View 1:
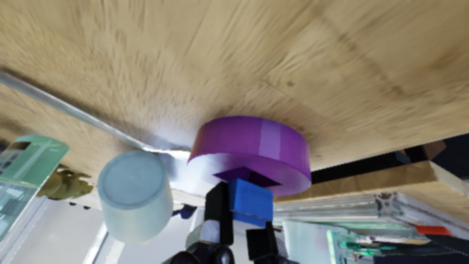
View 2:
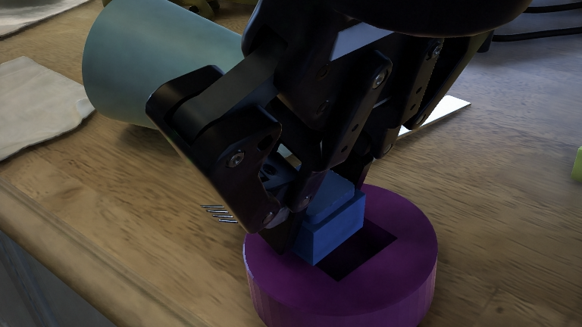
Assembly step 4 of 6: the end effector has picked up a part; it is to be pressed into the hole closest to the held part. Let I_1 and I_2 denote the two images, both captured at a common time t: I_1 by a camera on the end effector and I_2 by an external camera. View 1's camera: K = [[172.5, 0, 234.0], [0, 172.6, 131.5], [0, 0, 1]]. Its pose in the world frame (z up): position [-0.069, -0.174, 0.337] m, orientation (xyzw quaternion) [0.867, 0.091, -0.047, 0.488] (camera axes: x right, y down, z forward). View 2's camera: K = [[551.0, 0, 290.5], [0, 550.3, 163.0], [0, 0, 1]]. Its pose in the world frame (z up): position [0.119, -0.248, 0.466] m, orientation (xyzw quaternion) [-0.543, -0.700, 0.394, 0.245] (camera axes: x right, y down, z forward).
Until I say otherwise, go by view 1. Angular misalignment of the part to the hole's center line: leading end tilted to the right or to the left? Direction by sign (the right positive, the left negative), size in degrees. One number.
-3

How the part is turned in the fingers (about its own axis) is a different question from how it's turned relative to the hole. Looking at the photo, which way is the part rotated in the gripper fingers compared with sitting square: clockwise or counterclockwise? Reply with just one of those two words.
counterclockwise

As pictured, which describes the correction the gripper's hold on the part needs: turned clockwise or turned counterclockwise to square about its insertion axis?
It needs to be turned clockwise.

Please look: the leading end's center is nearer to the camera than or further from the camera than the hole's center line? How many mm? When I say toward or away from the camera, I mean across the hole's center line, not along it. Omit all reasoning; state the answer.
12.0 mm further

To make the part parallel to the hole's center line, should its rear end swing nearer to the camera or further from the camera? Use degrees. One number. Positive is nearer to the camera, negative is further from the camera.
-5

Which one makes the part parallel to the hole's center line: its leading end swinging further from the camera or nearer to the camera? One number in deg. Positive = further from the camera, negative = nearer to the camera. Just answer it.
-5

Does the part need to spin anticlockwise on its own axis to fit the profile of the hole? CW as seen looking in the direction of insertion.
no
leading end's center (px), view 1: (242, 189)
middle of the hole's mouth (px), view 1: (245, 179)
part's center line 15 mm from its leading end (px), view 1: (240, 211)
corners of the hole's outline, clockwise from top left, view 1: (210, 174), (244, 166), (283, 184), (247, 189)
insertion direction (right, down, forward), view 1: [0.17, -0.84, 0.52]
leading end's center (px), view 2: (311, 226)
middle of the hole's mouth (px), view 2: (338, 238)
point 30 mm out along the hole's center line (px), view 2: (335, 183)
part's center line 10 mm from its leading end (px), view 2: (311, 210)
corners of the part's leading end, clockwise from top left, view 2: (259, 227), (309, 192), (363, 226), (313, 267)
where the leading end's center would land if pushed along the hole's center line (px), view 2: (311, 234)
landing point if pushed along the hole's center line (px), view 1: (242, 183)

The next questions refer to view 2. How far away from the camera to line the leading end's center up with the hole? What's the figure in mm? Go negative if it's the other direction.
-3.7

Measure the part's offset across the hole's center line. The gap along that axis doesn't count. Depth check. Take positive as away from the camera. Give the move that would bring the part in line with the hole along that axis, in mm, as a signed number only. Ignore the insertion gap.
-3.7

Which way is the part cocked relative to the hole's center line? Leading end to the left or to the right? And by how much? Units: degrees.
4° left

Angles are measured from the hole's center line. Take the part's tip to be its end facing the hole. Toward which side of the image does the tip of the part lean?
Left
